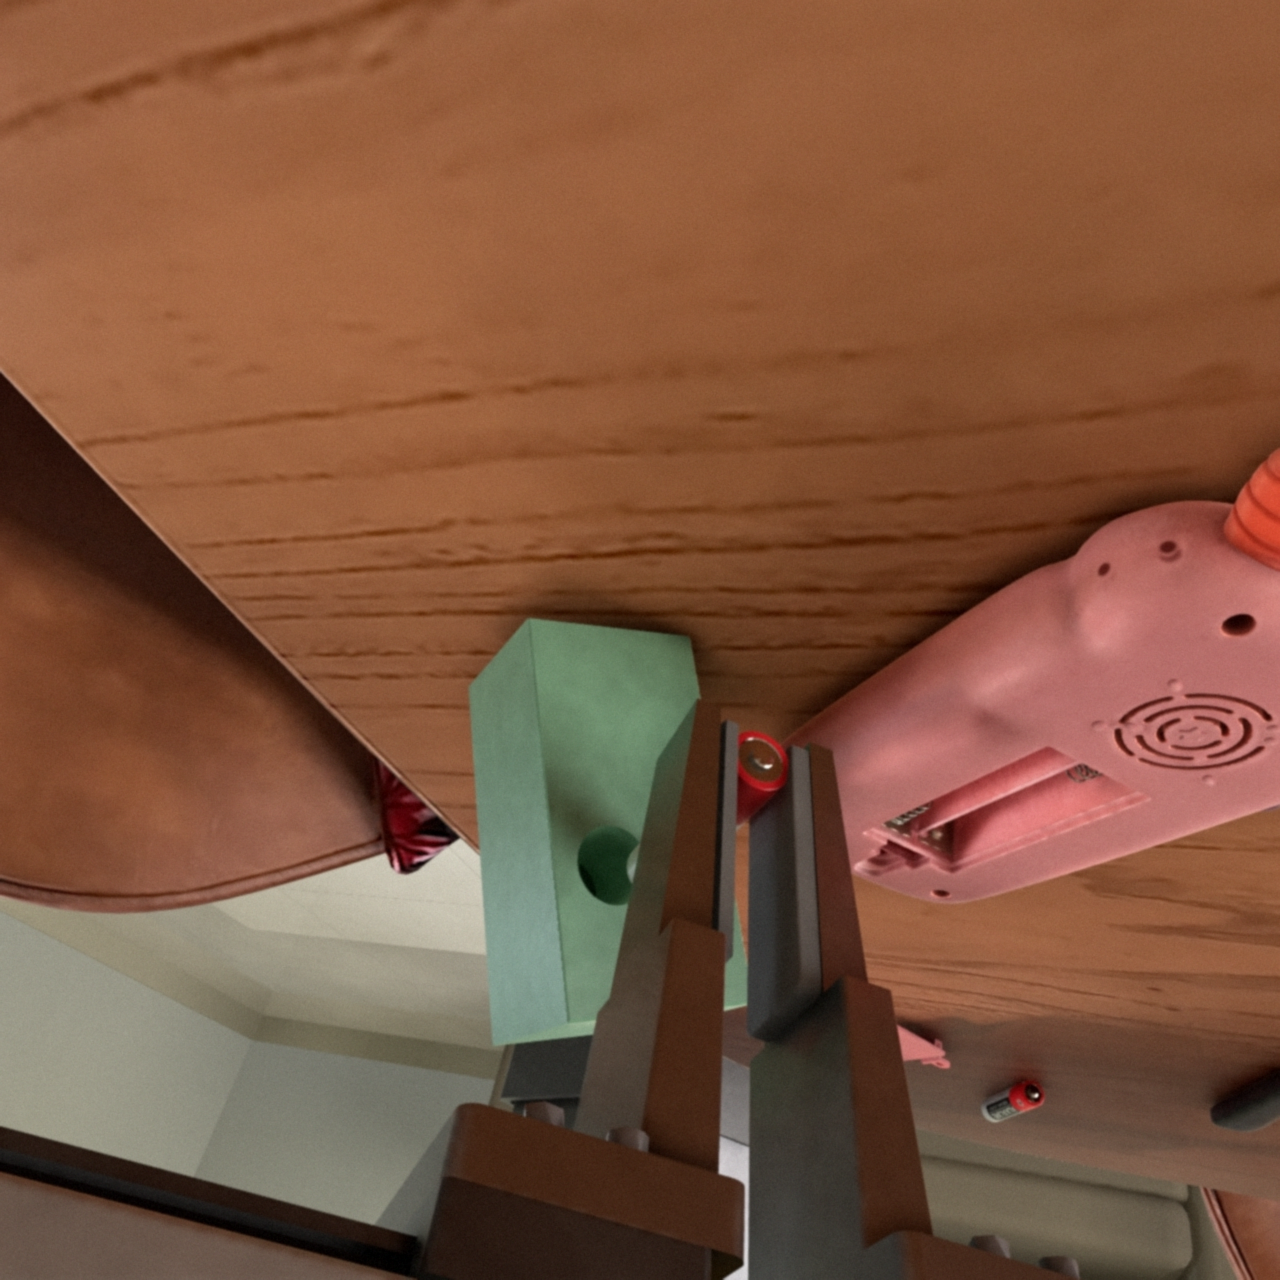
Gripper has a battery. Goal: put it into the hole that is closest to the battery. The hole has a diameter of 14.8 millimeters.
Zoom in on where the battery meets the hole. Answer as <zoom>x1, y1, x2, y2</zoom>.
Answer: <zoom>560, 800, 760, 1000</zoom>
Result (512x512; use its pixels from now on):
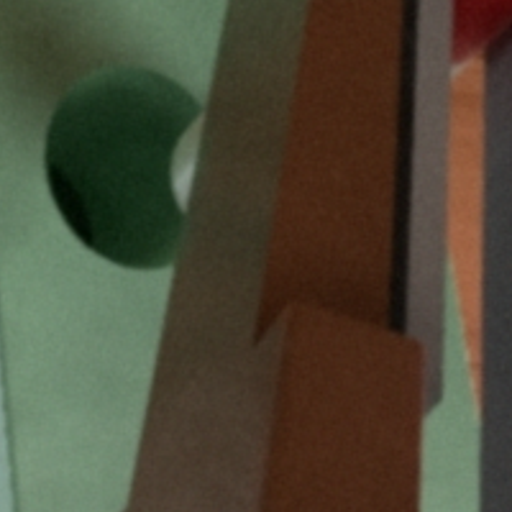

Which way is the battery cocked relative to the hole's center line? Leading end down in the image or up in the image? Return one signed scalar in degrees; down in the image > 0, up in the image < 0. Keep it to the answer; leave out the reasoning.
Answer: 10

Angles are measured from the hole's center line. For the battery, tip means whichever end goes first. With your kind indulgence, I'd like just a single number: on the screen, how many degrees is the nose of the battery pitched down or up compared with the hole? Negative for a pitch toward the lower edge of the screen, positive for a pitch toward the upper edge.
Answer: -10°

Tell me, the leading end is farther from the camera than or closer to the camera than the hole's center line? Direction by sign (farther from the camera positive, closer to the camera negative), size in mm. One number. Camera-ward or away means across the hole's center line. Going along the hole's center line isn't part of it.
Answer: 4.4
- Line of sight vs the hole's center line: 31°
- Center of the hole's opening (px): (137, 166)
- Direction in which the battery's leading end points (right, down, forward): [-0.37, 0.57, 0.73]
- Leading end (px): (234, 185)

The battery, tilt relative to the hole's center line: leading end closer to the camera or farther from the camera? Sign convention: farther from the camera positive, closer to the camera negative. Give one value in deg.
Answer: 1
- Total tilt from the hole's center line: 10°
